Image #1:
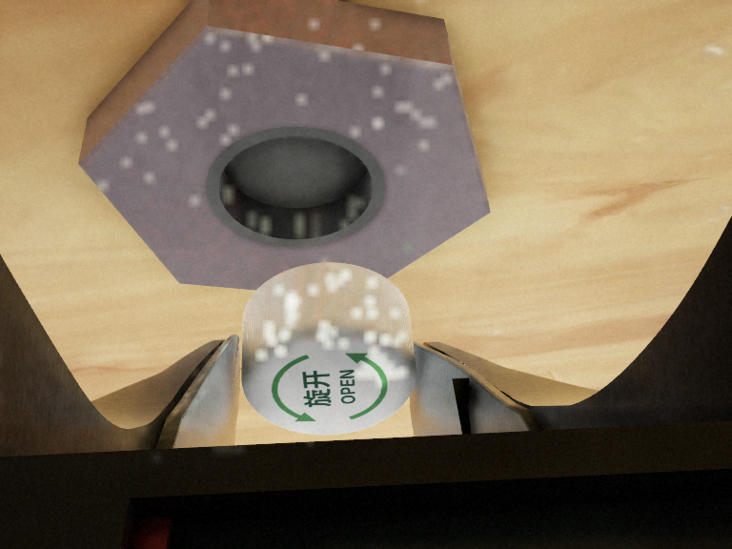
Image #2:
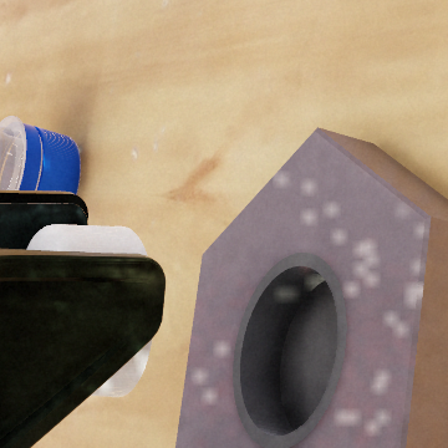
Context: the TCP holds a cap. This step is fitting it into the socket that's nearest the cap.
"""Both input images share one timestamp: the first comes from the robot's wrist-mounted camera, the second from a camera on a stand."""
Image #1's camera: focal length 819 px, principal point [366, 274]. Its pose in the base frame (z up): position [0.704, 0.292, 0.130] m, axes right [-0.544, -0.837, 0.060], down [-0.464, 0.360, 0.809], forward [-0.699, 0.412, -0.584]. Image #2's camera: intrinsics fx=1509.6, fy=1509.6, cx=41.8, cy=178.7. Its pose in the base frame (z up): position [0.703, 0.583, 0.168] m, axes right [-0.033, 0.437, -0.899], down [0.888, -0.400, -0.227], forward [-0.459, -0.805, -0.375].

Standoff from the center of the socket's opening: 32.4 mm
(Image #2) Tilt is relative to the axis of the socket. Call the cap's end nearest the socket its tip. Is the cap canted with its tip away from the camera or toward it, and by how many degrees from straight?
Tip toward the camera, 2°
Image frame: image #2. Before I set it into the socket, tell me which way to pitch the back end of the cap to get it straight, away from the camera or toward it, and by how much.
Toward the camera by 2°
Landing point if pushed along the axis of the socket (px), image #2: [272, 345]
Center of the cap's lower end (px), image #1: [326, 322]
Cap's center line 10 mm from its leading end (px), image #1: [328, 365]
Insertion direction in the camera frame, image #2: [0.90, 0.23, 0.37]
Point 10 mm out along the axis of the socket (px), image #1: [296, 229]
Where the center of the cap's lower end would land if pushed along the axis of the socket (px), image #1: [321, 189]
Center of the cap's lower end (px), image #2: [119, 311]
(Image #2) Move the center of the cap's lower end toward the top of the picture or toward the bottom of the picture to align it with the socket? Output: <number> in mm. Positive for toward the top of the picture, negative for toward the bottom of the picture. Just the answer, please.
-0.3
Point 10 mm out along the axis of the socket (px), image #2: [240, 339]
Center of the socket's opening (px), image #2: [286, 350]
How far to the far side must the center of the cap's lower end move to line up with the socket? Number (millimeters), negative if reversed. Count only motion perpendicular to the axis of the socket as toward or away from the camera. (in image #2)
-5.2
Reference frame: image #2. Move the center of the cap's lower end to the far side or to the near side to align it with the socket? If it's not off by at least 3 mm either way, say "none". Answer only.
Near side
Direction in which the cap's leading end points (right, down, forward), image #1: [-0.07, -0.70, 0.71]
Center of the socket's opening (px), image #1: [296, 191]
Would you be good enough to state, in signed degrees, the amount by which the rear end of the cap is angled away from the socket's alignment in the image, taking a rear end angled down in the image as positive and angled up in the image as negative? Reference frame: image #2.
+10°
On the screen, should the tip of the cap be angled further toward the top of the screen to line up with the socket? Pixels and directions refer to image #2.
No
